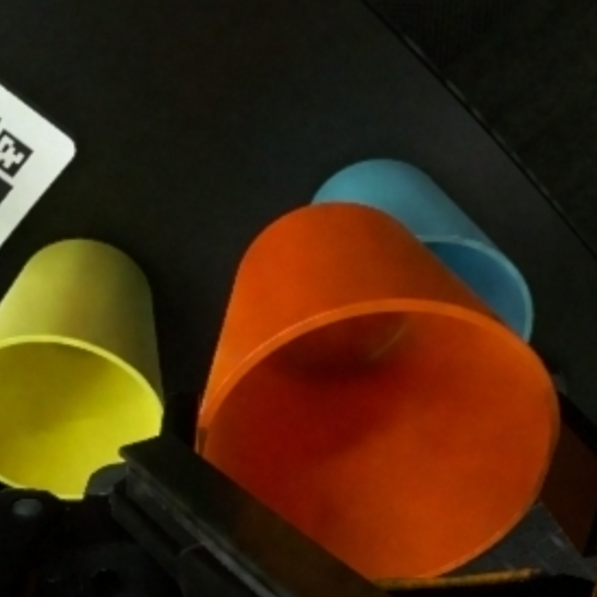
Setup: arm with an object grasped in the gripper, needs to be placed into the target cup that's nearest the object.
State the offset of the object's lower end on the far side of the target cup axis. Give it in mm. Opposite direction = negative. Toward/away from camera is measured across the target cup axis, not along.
-31.7

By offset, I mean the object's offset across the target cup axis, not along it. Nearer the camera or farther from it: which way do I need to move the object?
Farther from it.

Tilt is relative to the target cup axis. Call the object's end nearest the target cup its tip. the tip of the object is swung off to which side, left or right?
left

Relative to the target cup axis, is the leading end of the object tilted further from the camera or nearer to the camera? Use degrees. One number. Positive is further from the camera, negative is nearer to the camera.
7

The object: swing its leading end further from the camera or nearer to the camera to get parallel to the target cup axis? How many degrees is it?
7 deg nearer

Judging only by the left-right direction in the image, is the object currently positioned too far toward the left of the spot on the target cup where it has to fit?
Yes

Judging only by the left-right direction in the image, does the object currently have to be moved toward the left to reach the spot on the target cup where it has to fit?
No
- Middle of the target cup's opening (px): [420, 340]
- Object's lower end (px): [333, 292]
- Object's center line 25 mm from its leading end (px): [344, 334]
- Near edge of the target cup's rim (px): [394, 247]
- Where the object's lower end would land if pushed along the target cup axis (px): [330, 282]
